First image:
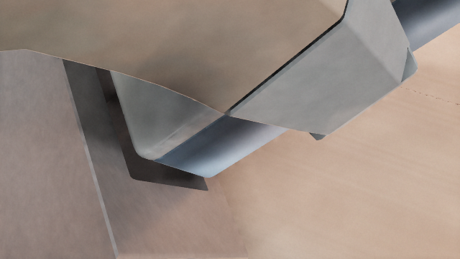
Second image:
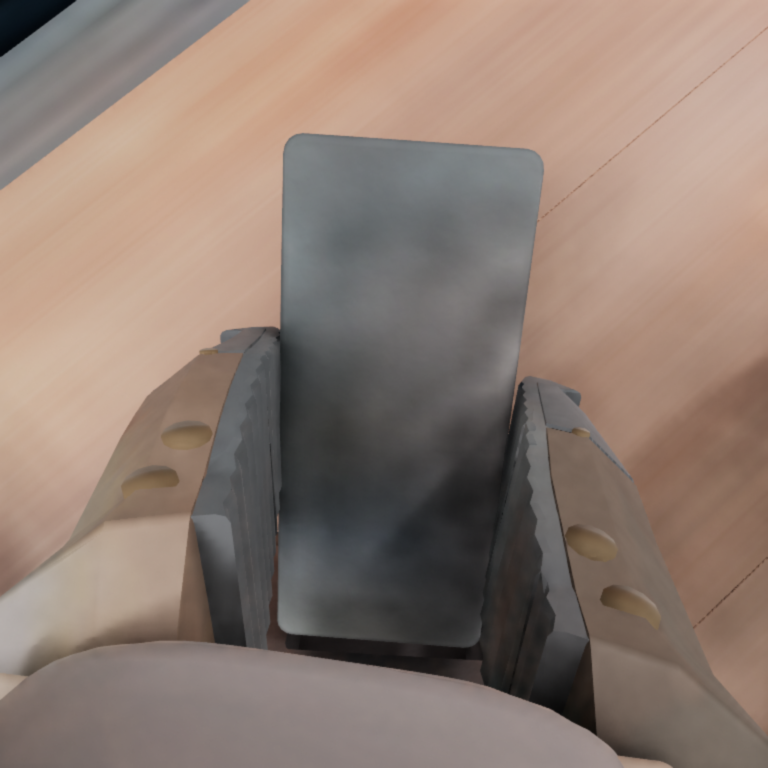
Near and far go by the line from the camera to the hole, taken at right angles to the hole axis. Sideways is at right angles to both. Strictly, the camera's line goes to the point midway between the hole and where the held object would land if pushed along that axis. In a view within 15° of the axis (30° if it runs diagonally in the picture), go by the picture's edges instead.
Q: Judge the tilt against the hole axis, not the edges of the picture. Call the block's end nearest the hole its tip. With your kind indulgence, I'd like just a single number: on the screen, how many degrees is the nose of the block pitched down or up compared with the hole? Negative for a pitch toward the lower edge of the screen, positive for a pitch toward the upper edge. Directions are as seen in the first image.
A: +3°
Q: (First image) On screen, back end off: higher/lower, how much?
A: Lower, 3°
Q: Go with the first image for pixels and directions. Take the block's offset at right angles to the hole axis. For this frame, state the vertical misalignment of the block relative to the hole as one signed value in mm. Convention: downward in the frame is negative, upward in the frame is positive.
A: +2.1 mm
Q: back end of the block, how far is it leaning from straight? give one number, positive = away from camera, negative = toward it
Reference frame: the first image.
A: +4°
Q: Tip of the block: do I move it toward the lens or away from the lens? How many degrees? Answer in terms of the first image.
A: Away from the lens, 4°
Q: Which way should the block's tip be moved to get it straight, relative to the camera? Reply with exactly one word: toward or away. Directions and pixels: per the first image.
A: away
